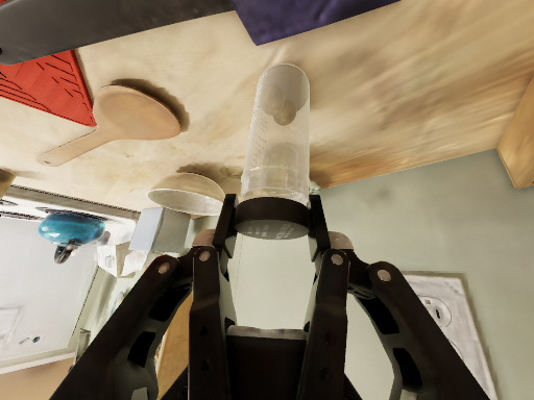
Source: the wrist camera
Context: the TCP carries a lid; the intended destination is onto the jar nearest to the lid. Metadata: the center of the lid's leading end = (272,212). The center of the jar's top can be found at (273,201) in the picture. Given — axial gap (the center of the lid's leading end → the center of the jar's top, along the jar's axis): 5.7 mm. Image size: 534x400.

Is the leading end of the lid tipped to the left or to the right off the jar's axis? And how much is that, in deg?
1° left

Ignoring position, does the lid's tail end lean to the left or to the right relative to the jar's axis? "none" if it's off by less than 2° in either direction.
none

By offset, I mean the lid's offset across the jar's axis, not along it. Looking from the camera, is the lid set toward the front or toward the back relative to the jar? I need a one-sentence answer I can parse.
It is set toward the back.

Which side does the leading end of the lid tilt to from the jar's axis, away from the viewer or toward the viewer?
away

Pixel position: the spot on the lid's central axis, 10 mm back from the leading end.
(271,226)

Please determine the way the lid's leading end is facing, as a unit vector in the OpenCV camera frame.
[0.06, -0.90, 0.43]

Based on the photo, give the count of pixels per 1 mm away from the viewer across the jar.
0.5

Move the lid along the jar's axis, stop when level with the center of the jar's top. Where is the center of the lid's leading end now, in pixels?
(272,205)
